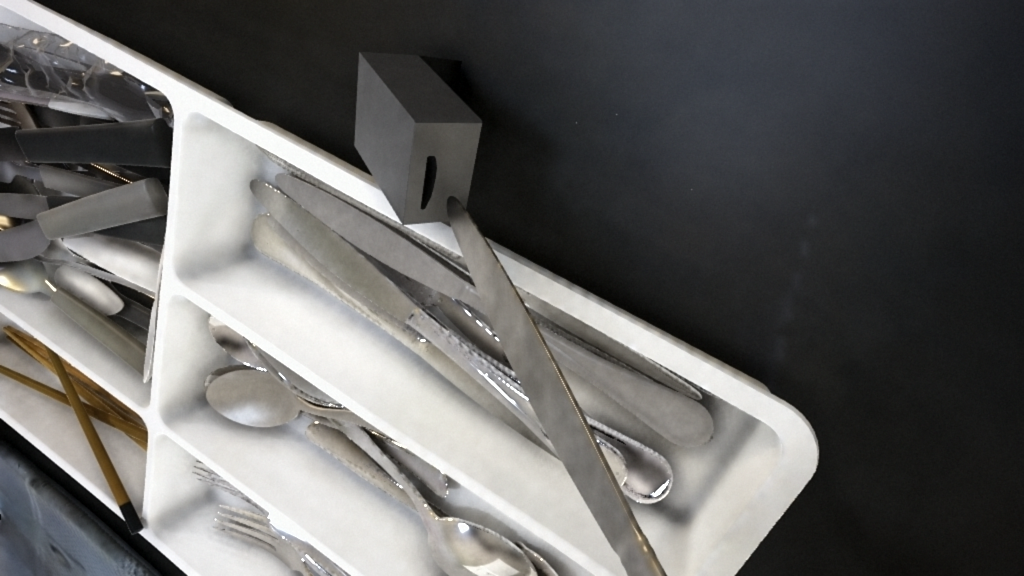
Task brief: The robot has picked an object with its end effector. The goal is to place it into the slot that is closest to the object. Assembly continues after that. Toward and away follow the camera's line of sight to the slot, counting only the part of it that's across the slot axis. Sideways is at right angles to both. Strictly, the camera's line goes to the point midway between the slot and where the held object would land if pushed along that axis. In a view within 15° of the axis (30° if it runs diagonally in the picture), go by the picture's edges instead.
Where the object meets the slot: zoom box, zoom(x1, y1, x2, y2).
zoom(370, 90, 620, 340)
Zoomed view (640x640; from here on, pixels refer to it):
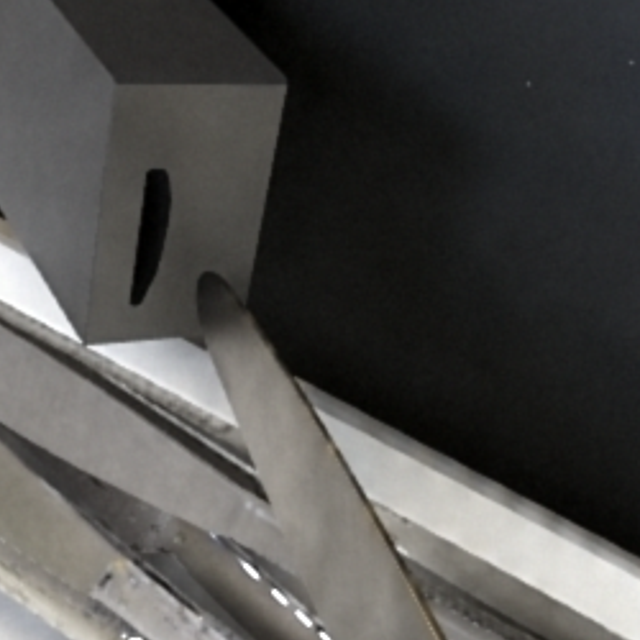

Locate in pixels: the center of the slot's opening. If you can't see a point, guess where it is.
(151, 239)

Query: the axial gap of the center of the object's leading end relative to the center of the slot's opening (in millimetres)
2

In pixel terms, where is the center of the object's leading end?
(199, 284)

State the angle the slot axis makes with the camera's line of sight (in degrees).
37

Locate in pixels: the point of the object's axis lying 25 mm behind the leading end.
(268, 408)

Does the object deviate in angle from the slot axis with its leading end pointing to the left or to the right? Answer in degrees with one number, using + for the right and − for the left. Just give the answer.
5

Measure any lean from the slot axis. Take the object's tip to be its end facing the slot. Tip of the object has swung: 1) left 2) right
2

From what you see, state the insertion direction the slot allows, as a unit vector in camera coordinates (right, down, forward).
[-0.45, -0.62, 0.65]

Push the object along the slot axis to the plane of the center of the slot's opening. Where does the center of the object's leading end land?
(192, 274)

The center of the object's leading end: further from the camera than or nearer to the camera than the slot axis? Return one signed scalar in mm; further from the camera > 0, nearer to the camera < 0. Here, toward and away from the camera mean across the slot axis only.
8

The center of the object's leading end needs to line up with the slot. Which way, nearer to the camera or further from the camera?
nearer

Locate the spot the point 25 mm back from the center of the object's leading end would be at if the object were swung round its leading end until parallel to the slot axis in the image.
(285, 401)
